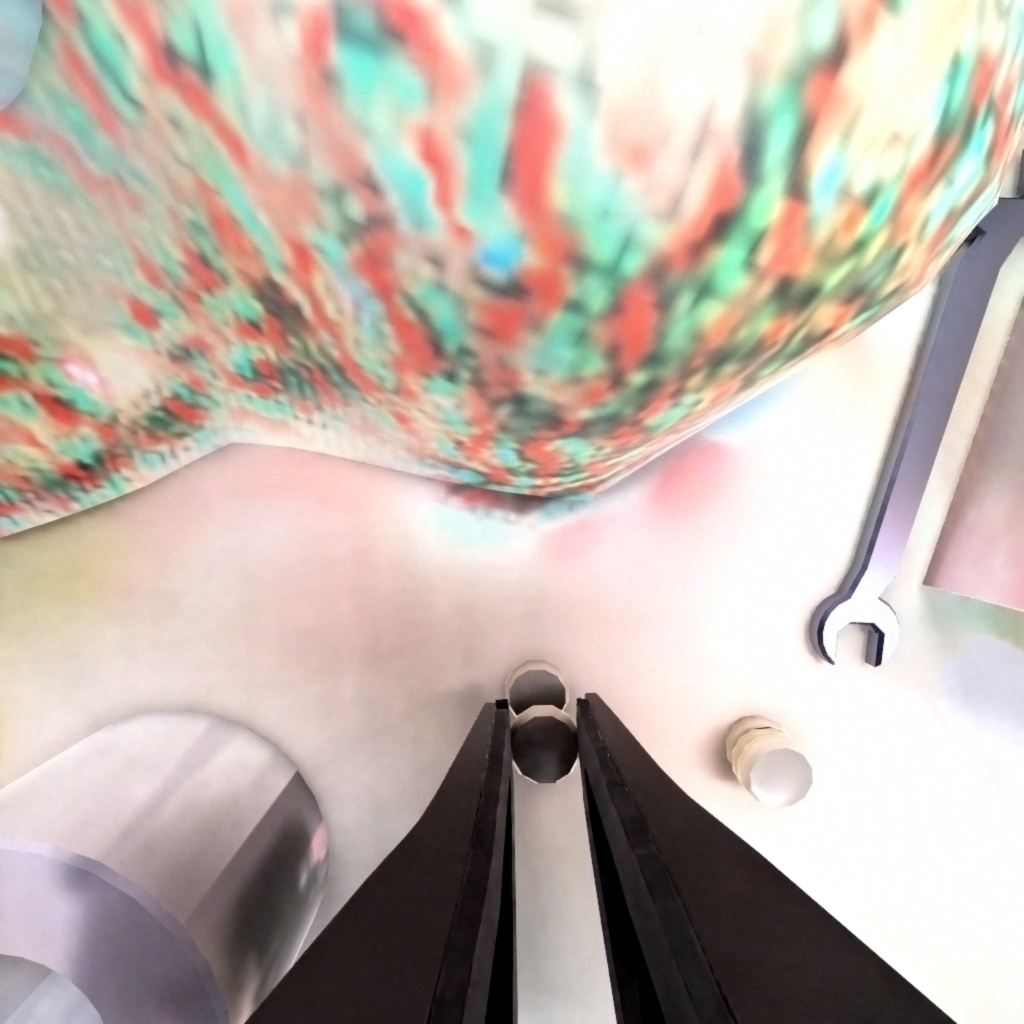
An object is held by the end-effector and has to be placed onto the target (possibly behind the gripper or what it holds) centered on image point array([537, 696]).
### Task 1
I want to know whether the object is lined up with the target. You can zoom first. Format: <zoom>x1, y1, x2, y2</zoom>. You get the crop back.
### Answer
<zoom>420, 640, 590, 810</zoom>
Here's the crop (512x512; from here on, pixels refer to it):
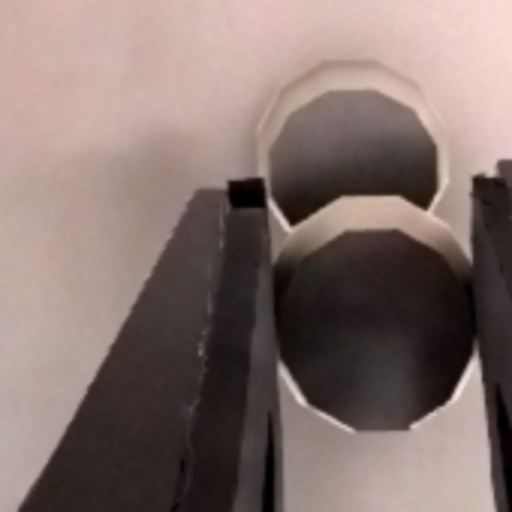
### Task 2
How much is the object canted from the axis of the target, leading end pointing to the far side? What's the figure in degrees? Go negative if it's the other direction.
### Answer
8
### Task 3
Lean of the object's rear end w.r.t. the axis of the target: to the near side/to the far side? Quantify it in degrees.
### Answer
8° to the near side
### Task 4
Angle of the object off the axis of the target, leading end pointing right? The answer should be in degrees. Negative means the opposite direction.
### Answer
1
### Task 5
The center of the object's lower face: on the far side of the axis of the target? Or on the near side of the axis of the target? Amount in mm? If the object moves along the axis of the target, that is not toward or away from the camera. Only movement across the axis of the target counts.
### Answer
5.4 mm to the far side
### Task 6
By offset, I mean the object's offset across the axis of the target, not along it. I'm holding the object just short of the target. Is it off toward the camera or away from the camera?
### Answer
It's off away from the camera.
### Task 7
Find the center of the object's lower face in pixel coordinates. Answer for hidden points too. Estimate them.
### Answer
x=372, y=298
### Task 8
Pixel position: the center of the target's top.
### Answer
x=354, y=171
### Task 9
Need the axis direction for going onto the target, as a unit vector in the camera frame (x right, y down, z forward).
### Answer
[0.00, -0.08, 1.00]
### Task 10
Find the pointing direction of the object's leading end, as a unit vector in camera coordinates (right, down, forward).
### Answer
[0.03, 0.07, 1.00]
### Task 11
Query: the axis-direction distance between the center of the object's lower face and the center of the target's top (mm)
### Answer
8.6
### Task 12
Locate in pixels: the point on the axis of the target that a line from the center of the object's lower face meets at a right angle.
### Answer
x=360, y=231
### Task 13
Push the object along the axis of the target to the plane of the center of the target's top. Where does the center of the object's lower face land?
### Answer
x=364, y=233
